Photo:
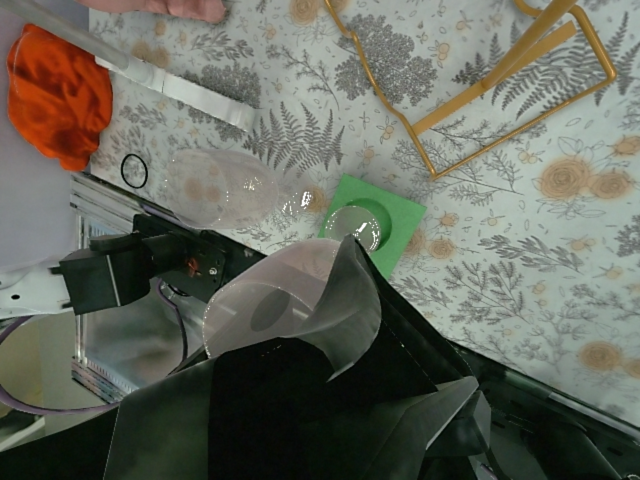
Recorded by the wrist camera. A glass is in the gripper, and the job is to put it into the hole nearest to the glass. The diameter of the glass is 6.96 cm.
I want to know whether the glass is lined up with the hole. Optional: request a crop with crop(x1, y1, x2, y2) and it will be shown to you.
crop(280, 130, 530, 380)
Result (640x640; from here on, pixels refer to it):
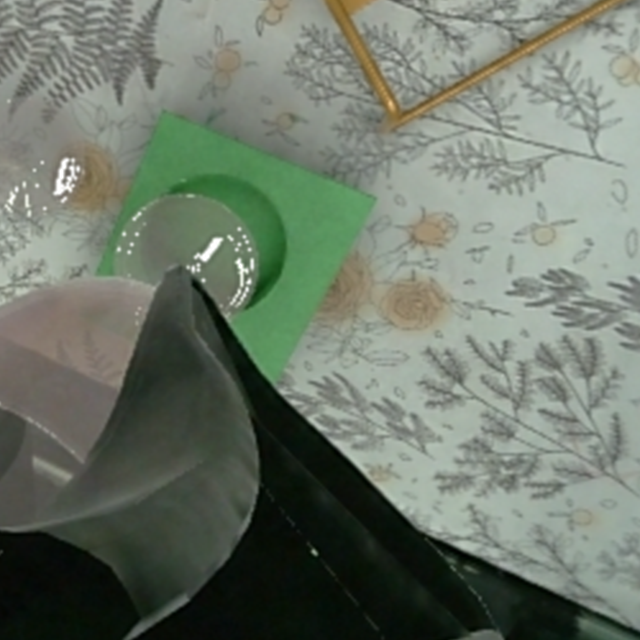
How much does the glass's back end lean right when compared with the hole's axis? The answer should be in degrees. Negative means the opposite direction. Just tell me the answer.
0
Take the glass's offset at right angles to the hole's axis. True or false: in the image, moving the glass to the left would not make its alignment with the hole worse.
False
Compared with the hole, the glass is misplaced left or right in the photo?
Left
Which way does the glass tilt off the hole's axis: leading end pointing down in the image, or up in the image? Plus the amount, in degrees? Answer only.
Up, 1°
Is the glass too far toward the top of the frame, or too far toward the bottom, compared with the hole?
Too far toward the bottom
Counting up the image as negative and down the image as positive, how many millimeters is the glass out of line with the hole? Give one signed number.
+8.4 mm
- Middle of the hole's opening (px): (210, 247)
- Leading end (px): (184, 265)
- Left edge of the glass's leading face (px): (114, 262)
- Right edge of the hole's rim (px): (286, 250)
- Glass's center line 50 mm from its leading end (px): (166, 289)
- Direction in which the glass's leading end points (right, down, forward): [0.28, -0.22, 0.94]
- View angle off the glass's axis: 14°
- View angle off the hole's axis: 10°
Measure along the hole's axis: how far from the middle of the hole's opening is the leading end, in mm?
Unclear when looking along the axis: roughly 0 to 22 mm. A look from the side would settle it.
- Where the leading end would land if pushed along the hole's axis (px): (186, 263)
